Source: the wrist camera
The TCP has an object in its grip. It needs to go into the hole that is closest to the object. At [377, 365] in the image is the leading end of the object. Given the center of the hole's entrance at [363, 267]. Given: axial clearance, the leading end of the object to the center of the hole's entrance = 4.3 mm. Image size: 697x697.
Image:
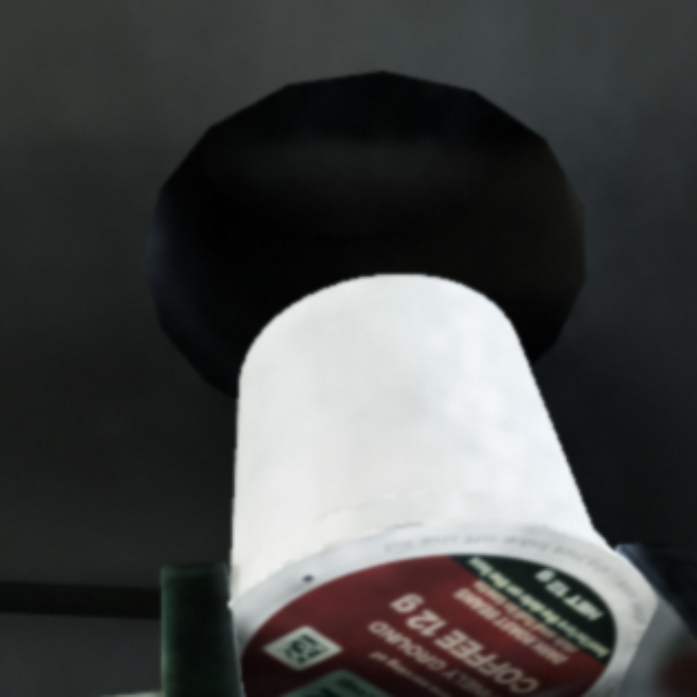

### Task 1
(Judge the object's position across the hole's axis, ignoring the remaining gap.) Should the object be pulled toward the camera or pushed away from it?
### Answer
pulled
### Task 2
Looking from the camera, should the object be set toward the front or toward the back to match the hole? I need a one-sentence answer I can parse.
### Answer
It should be set toward the front.
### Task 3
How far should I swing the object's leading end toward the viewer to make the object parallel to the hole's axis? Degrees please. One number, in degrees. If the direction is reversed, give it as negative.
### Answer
-7
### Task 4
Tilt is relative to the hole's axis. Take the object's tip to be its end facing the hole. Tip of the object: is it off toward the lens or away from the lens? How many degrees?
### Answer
Toward the lens, 7°
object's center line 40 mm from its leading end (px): [420, 625]
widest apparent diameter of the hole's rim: 442 px
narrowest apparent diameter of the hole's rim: 356 px
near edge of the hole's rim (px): [349, 70]
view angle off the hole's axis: 36°
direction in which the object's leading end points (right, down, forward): [-0.04, -0.73, 0.68]
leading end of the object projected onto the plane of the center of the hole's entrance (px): [375, 344]
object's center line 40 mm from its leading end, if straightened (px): [393, 599]
